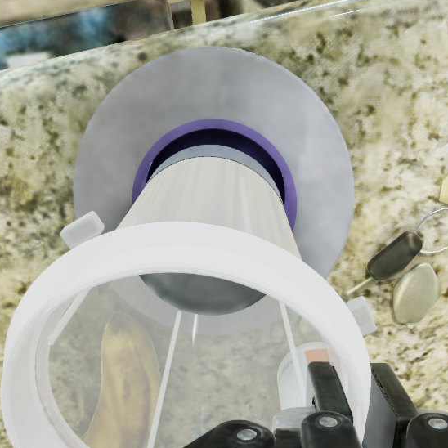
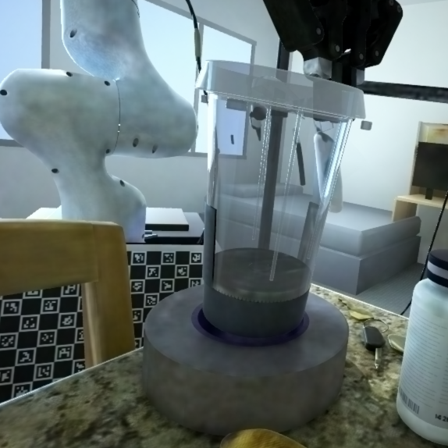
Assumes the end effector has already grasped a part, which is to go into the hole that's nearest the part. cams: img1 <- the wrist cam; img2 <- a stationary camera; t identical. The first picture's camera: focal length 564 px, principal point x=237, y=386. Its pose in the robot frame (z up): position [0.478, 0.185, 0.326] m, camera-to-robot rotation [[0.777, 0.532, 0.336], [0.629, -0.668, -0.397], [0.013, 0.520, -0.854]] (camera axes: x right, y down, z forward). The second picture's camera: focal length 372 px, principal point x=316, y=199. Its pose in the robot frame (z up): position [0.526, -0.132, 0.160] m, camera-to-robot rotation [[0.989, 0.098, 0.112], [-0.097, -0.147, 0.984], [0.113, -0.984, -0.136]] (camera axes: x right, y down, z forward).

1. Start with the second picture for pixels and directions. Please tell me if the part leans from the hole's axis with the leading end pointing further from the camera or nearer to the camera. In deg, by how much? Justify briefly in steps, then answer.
If it were straight, the part would be seen about 65° from end-on
It's seen about 60° from end-on
Its rear end leans 65 - 60 = 5° nearer to the camera, so its leading end points further from the camera
Final answer: 5 deg further
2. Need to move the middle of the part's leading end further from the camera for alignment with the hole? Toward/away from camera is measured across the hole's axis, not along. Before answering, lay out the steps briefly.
The second picture: leading end at x=254, y=309, hole at x=252, y=315
The first picture: leading end at x=212, y=218, hole at x=214, y=209
Let g be the gap along the axis, d the offset away from the second picture's camera, and s the offset to the right in the second picture
s ≈ 1.0 mm
In the second picture it looks 4.3 mm out along the axis: 0.9 g + 0.44 d = 4.3
In the first picture it looks 4.4 mm out along the axis: 0.24 g - 0.83 d + 0.51 s = 4.4
Solving: g = 6.2 mm, d = -2.9 mm
Final answer: yes
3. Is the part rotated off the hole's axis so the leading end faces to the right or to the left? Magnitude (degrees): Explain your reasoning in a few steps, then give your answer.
Leading end at x=254, y=309
50 mm back along its center line: x=263, y=243
If it were straight, that would be at x=260, y=241
The difference has a component of 2.9 px to the right
At about 1.47 px/mm, that's 2.9 / 1.47 = 2.0 mm
Its rear end leans asin(2.0 / 50) = 2° that way, so its leading end points to the left
Final answer: 2 deg left
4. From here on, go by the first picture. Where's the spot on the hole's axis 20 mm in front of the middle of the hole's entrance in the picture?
x=213, y=220
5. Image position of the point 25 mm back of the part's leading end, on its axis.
x=209, y=238
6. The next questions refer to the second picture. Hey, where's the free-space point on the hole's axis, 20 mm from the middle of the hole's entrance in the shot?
x=254, y=289
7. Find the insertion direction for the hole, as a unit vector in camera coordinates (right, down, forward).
[-0.11, 0.98, 0.14]
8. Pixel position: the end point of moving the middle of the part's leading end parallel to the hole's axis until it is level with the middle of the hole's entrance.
x=253, y=317
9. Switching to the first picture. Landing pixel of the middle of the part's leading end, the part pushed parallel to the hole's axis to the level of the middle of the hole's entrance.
x=212, y=215
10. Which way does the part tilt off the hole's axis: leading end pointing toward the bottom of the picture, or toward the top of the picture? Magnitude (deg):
6 deg up
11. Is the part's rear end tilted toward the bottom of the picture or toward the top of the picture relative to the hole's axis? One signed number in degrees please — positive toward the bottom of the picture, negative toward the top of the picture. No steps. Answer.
6
